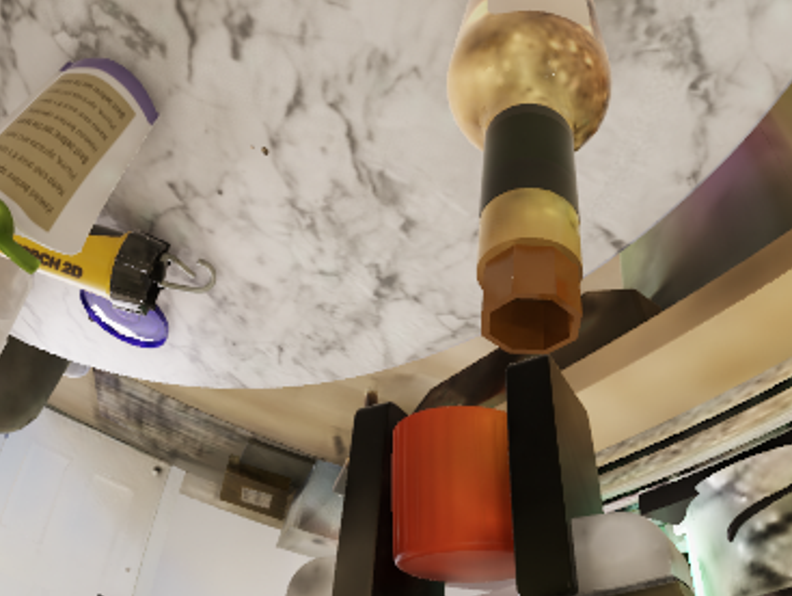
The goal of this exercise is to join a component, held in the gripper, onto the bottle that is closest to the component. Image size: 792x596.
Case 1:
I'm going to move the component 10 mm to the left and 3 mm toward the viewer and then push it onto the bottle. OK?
No. That move goes the wrong way. Swing the component's rear end 3.2° to the left, pivoting on its leading end. Move the component 10 mm to the right and 3 mm toward the viewer. Then push it straight on.
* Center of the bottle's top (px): (531, 325)
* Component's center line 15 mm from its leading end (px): (465, 527)
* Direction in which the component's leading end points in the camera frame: [-0.05, -0.67, 0.74]
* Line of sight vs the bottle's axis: 52.1°
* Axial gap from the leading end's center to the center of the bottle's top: 22 mm
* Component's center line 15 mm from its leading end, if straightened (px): (460, 527)
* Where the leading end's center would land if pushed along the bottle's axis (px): (473, 333)
